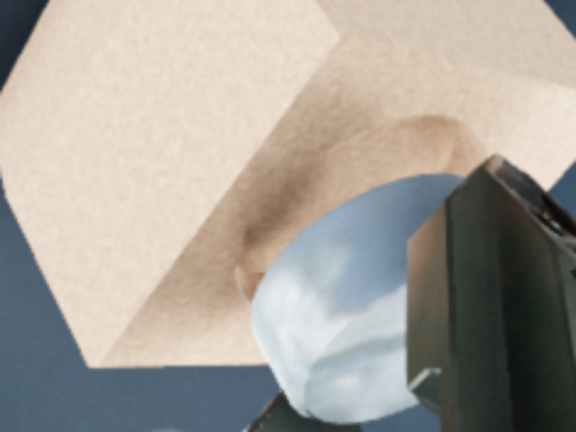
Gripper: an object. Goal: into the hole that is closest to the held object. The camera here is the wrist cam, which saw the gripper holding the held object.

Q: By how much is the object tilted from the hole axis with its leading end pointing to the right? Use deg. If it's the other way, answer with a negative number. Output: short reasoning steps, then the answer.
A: Leading end at (373, 266)
10 mm back along its center line: (408, 323)
If it were straight, that would be at (409, 323)
The difference has a component of 1.1 px to the left
At about 7.68 px/mm, that's 1.1 / 7.68 = 0.1 mm
Its rear end leans asin(0.1 / 10) = 1° that way, so its leading end points to the right
Answer: 1
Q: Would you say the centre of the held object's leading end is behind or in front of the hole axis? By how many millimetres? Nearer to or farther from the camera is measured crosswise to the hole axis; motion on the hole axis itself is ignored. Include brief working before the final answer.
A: Leading end at (373, 266), hole at (365, 219)
Gap along the axis ≈ 10.4 mm
Pushed straight in, it lands at (337, 210)
Its miss has a component of 22.5 px toward the viewer
Scale that way ≈ 3.67 px/mm
Offset = 22.5 / 3.67 = 6.1 mm
Answer: 6.1 mm in front
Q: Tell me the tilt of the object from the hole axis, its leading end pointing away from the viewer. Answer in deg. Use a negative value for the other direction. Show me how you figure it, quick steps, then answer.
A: Leading end at (373, 266)
10 mm back along its center line: (408, 323)
If it were straight, that would be at (409, 323)
The difference has a component of 0.2 px toward the viewer
At about 3.32 px/mm, that's 0.2 / 3.32 = 0.1 mm
Its rear end leans asin(0.1 / 10) = 1° that way, so its leading end points away from the viewer
Answer: 1
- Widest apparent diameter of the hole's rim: 286 px
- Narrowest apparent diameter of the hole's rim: 144 px
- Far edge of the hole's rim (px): (400, 275)
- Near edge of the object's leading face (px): (333, 206)
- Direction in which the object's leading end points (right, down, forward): [-0.48, -0.74, 0.48]
